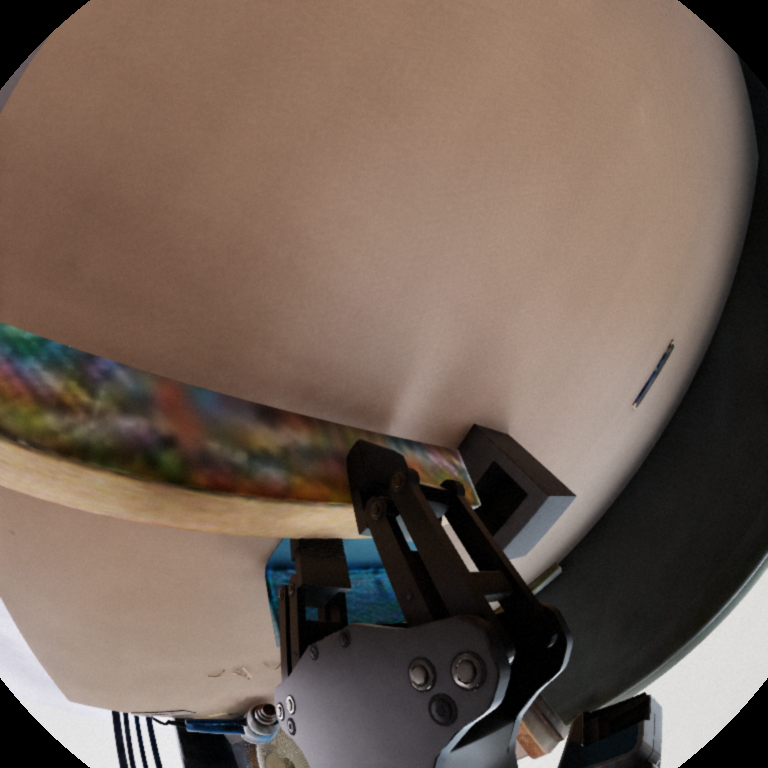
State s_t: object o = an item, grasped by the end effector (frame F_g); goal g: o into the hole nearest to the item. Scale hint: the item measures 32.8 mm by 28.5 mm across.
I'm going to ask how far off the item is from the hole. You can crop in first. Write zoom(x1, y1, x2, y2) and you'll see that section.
zoom(160, 320, 580, 740)
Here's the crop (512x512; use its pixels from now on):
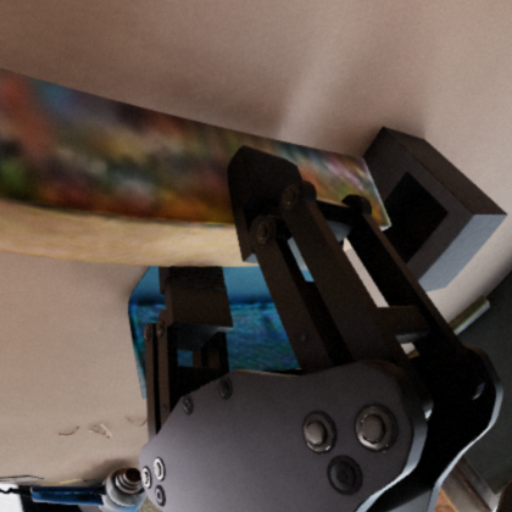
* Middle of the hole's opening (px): (404, 220)
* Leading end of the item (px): (344, 211)
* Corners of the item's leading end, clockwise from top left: (304, 198), (363, 157), (392, 225), (325, 262)
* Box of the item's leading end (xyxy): [304, 157, 392, 262]
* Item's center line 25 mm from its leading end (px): (298, 208)
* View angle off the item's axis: 38°
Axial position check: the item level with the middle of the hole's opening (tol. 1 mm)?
No
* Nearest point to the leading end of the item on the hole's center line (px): (347, 217)
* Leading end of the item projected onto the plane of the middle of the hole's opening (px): (401, 214)
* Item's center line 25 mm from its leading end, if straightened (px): (294, 206)
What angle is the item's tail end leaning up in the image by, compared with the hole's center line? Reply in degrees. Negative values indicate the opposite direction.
-1
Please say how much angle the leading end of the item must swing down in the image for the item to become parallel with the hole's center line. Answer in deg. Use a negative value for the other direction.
1
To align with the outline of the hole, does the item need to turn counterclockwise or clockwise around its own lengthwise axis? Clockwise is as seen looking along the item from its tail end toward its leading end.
Counterclockwise
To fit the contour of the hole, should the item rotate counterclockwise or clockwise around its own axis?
Counterclockwise
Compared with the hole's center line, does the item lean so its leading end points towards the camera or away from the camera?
Away
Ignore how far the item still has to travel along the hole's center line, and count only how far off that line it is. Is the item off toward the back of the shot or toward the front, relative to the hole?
Toward the back
